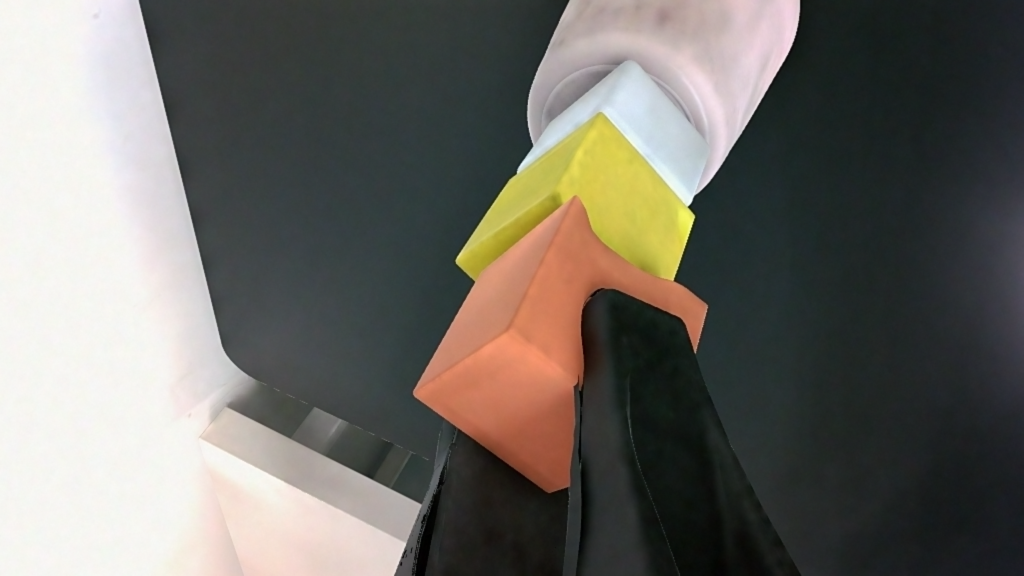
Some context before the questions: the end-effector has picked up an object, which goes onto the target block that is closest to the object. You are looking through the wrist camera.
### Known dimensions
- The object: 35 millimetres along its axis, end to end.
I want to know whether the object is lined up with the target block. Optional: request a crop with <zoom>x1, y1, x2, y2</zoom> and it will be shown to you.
<zoom>320, 50, 810, 540</zoom>
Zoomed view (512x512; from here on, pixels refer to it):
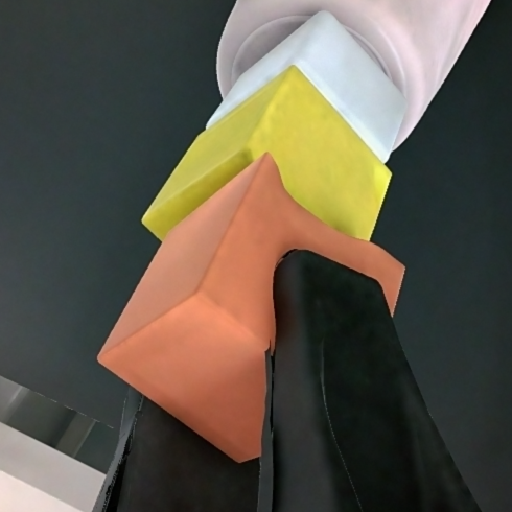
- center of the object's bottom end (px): [281, 246]
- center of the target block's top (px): [244, 247]
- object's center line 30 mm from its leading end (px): [230, 365]
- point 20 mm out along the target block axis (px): [208, 316]
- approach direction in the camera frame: [0.38, -0.66, 0.65]
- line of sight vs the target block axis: 48 deg
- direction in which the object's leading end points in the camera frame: [0.36, -0.69, 0.63]
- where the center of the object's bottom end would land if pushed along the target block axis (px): [284, 240]

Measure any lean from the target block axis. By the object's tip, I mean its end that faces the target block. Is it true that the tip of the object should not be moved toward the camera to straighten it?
Yes

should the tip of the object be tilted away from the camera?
yes

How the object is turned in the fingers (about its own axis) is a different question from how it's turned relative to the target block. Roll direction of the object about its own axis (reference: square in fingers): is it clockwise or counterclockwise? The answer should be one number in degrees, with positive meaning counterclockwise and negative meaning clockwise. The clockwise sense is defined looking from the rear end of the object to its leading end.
5

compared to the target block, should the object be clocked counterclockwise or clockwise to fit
clockwise

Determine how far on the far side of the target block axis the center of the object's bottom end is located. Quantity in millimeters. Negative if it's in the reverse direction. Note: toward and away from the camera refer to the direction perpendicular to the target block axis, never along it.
-7.0

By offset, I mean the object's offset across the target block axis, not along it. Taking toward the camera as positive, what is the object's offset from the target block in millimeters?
7.0 mm

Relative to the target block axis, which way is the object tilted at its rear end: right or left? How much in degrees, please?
right, 1 deg
